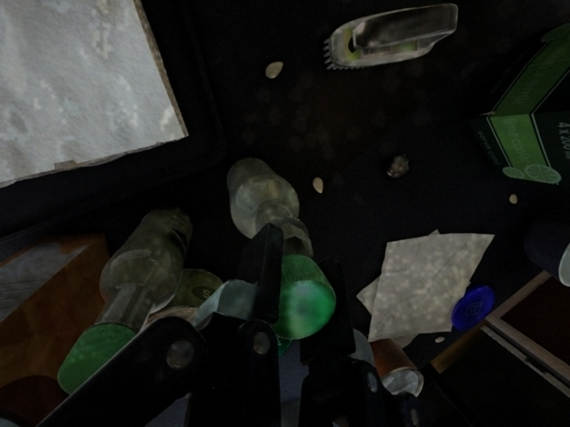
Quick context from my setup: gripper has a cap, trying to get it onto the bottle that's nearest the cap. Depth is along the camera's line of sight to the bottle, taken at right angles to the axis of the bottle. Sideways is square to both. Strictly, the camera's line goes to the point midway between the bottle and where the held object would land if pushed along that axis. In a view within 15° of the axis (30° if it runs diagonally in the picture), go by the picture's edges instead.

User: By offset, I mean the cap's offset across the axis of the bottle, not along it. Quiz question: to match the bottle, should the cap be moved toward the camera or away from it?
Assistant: Toward it
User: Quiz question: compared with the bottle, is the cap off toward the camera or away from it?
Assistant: Away from it
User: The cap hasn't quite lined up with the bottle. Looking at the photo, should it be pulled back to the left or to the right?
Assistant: It should be pulled back to the right.
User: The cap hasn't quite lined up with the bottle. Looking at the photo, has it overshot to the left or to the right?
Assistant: It has overshot to the left.
